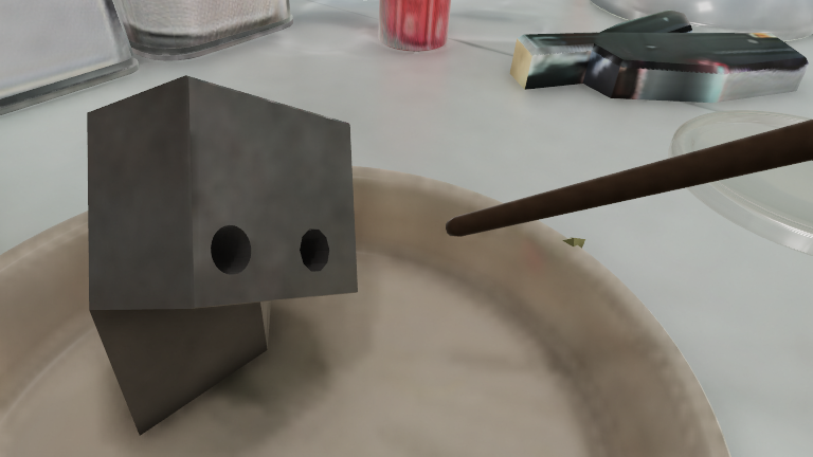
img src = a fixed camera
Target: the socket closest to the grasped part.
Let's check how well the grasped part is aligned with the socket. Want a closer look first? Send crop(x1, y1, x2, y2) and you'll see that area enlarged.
crop(250, 80, 600, 430)
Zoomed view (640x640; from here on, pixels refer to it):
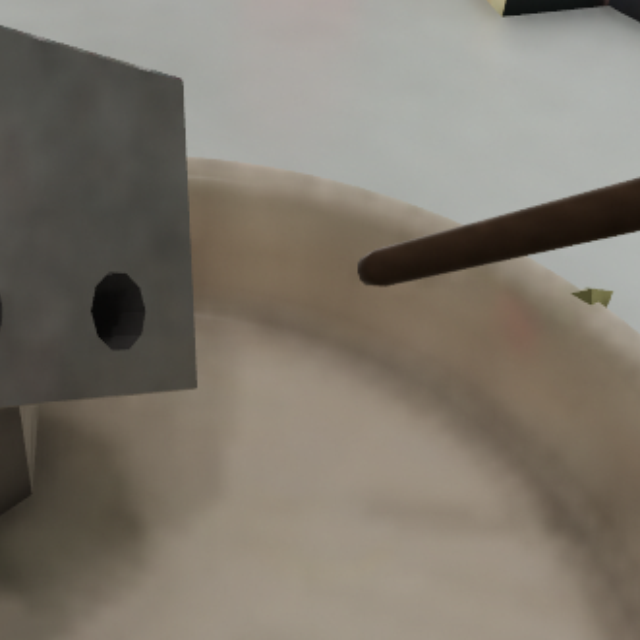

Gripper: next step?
Swing the grasped part's rear end 7° down in the image and 3° away from the camera, pivoting on its leading end. Shift the grasped part 1.9 mm down in the image and 4.3 mm toward the camera. Then push it straight in.
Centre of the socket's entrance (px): [119, 311]
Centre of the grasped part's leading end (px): [365, 271]
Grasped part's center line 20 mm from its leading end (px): [535, 230]
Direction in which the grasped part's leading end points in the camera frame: [-0.78, 0.20, 0.59]
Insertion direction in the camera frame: [-0.83, 0.09, 0.55]
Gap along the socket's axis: 32.5 mm
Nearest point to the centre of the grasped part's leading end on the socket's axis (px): [347, 291]
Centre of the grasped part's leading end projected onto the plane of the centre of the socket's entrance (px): [141, 293]
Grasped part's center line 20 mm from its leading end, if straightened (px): [542, 254]
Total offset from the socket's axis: 4.7 mm
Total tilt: 8°
